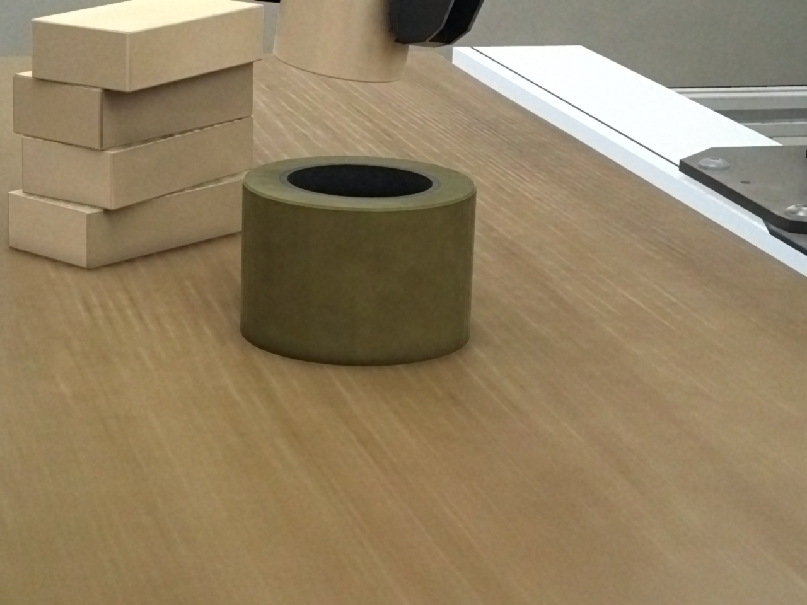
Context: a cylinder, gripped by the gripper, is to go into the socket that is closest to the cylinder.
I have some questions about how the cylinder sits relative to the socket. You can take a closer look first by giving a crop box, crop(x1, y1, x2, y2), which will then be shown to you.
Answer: crop(190, 0, 540, 350)
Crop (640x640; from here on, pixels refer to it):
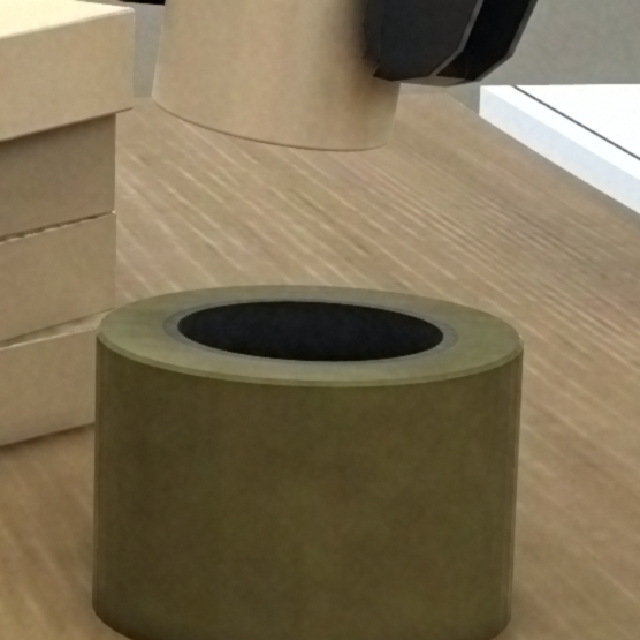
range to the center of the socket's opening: 48.4 cm
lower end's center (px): (271, 118)
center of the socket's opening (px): (310, 330)
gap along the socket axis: 27.5 mm
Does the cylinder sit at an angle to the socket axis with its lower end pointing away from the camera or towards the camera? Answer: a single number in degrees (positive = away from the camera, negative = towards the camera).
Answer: +2
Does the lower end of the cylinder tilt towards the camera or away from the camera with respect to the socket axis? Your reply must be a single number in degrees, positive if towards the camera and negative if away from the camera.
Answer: -2
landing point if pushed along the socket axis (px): (264, 345)
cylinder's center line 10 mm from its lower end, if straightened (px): (273, 33)
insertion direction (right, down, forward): [-0.04, 0.96, 0.28]
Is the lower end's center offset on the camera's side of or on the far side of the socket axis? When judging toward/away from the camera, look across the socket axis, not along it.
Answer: camera's side
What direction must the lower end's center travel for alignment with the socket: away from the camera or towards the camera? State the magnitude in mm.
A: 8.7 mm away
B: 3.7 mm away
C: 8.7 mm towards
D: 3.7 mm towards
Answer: A
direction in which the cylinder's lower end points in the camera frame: [-0.17, 0.93, 0.31]
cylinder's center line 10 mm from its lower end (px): (285, 35)
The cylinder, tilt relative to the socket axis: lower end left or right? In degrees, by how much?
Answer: 8 degrees left
